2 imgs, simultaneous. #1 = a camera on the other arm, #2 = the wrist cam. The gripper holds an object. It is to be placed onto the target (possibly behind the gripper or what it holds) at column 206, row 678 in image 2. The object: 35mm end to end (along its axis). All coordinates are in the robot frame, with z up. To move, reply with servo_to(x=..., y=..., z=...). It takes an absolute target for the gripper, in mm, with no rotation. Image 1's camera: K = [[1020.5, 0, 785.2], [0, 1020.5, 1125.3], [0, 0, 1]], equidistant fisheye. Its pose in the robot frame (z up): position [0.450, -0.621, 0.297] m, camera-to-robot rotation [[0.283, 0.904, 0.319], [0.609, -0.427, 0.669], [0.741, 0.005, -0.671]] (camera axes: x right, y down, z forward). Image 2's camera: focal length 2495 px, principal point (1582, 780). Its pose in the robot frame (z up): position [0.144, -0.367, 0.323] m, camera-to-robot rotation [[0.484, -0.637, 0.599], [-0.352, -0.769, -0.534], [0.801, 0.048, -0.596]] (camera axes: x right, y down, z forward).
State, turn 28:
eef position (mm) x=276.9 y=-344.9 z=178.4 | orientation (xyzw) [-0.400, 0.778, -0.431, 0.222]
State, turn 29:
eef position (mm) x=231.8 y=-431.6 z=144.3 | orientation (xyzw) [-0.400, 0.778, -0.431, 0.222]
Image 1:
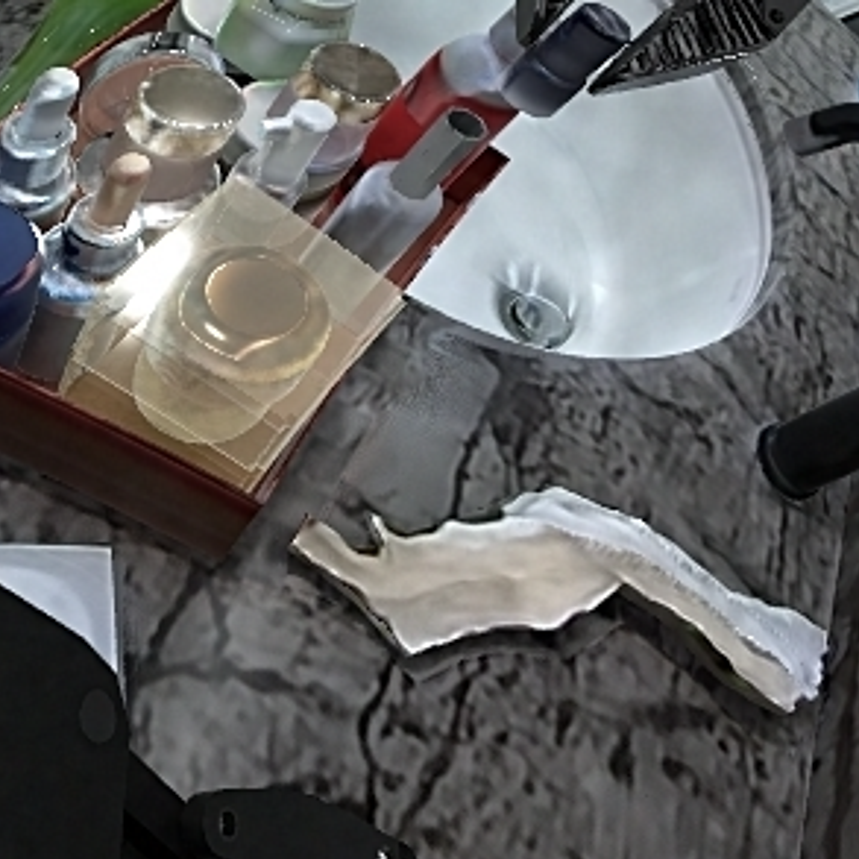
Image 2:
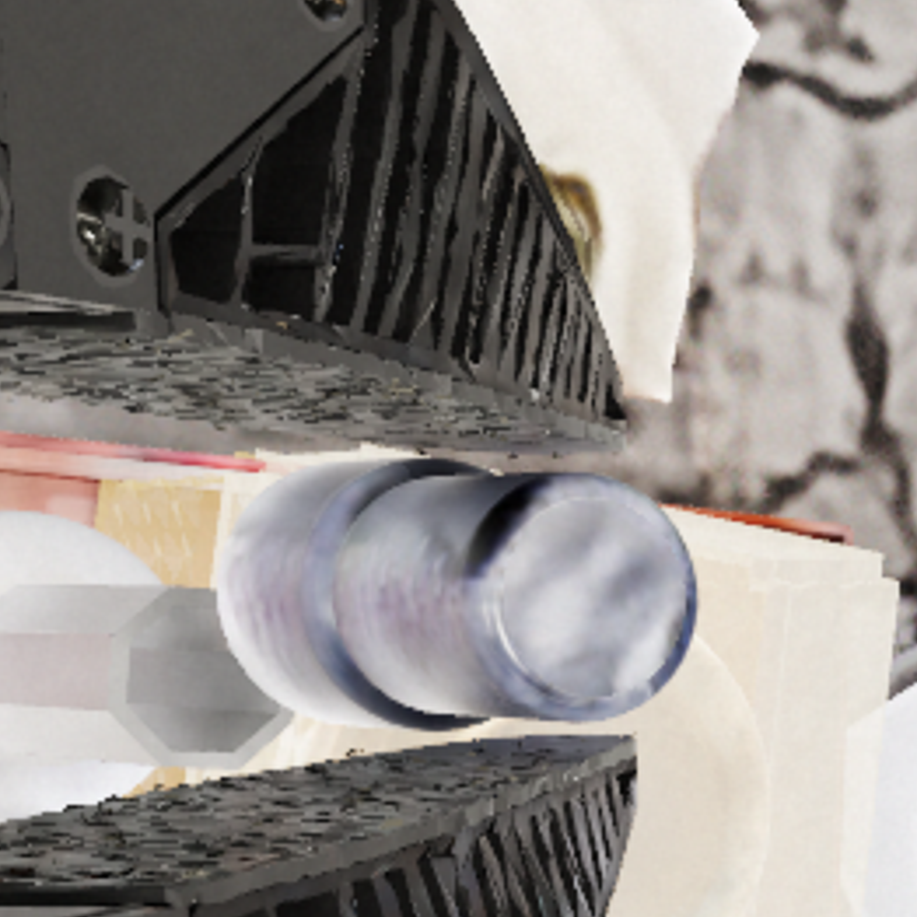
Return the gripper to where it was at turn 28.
servo_to(x=276.9, y=-344.9, z=178.4)
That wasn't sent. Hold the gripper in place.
servo_to(x=231.8, y=-431.6, z=144.3)
